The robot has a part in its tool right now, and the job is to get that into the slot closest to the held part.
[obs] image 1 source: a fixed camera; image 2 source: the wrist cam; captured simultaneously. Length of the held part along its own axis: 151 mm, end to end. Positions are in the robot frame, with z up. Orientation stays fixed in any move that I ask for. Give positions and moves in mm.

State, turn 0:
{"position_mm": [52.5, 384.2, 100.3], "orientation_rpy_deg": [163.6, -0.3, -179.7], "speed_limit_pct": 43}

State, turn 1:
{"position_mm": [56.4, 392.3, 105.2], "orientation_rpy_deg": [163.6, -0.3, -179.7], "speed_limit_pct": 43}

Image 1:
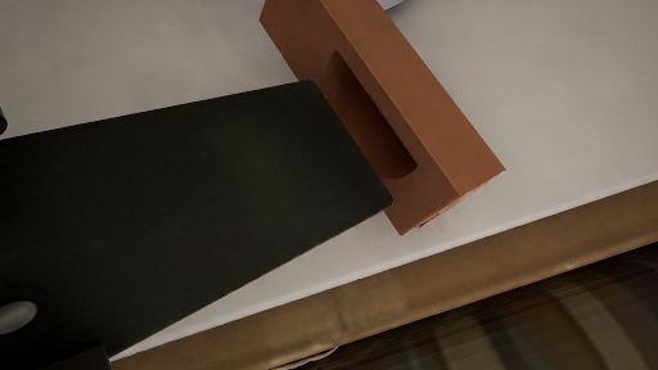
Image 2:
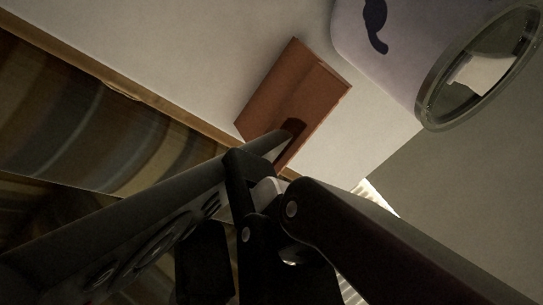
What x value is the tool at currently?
56.4 mm
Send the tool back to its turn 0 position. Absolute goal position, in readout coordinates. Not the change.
[52.5, 384.2, 100.3]
